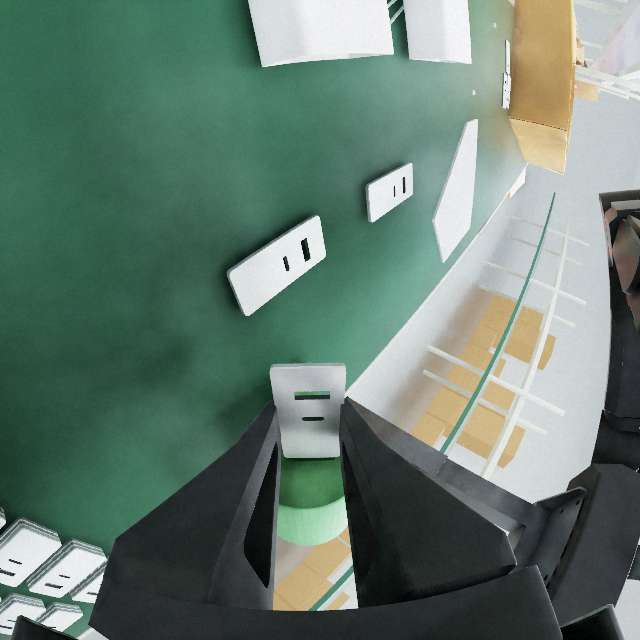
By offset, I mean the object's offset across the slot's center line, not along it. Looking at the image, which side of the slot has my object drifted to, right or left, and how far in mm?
Right, 3 mm
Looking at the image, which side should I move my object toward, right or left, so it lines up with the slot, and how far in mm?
Left, 3 mm
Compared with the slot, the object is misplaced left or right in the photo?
Right
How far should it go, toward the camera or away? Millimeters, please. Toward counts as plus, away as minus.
-2 mm
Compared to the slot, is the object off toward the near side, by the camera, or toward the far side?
Toward the near side, 2 mm.
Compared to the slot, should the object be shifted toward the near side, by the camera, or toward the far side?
Toward the far side, 2 mm.
